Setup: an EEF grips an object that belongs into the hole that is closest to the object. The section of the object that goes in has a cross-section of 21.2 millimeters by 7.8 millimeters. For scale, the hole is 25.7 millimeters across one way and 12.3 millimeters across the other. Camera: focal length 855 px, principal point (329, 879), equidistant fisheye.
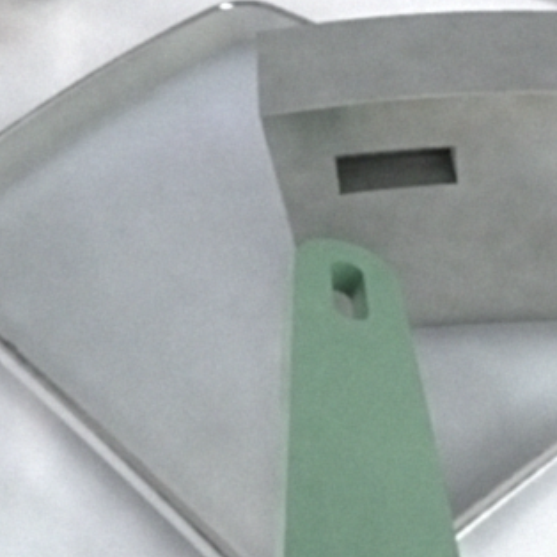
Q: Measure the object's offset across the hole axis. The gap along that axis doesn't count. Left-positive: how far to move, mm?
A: -14 mm

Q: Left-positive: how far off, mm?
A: 14 mm

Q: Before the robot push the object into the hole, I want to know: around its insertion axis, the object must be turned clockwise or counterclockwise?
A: Counterclockwise

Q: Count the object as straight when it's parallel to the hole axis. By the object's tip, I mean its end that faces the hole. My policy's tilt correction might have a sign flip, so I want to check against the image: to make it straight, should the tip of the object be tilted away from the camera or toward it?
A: The tip should be tilted toward the camera.

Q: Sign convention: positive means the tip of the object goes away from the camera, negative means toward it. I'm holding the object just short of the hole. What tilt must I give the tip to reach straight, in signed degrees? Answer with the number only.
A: -13

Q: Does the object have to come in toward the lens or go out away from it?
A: in

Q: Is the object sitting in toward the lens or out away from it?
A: out

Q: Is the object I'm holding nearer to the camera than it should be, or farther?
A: It's farther than it should be.
